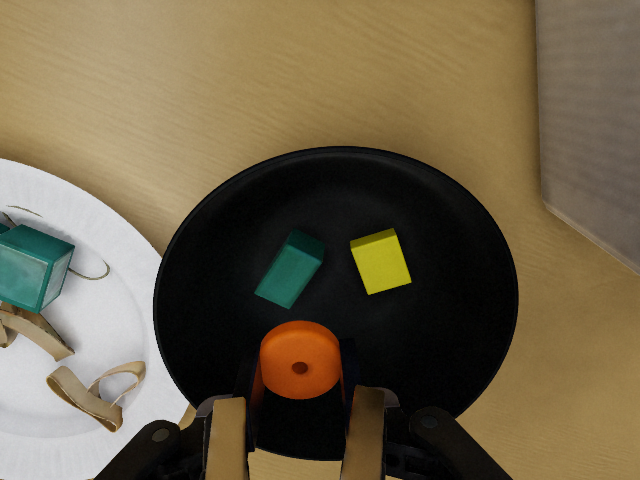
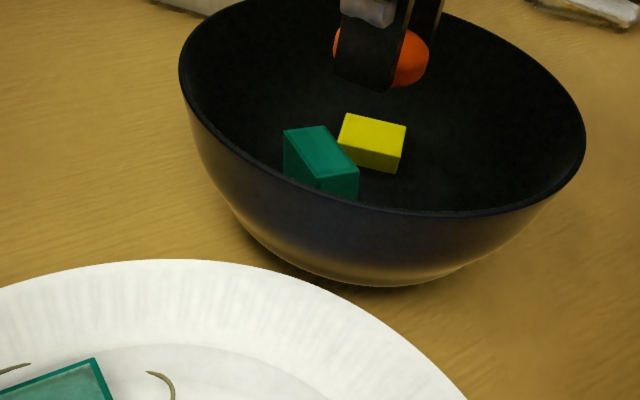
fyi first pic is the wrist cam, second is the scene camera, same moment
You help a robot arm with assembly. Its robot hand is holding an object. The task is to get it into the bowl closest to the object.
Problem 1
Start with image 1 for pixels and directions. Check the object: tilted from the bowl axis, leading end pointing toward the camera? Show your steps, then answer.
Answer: If it were straight, the object would be seen about 37° from end-on
It's seen about 39° from end-on
Its rear end leans 39 - 37 = 2° away from the camera, so its leading end points toward the camera
Answer: yes
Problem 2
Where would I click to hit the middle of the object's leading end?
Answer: (300, 353)
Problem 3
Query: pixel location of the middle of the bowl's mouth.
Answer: (337, 330)
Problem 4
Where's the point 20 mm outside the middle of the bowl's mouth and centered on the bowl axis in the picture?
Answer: (341, 357)
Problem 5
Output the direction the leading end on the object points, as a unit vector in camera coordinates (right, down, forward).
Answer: [-0.03, -0.40, 0.92]
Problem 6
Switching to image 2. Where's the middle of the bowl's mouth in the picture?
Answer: (385, 78)
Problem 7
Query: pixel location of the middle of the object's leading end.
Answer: (377, 63)
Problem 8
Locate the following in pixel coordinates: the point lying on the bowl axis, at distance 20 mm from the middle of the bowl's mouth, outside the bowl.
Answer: (396, 35)
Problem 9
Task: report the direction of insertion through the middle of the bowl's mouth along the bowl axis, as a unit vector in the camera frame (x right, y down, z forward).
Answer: [-0.16, 0.75, 0.64]
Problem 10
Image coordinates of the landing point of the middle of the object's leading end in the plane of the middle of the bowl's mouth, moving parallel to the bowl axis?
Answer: (369, 95)
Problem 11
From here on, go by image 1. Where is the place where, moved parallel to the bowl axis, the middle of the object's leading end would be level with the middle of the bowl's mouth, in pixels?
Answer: (300, 333)
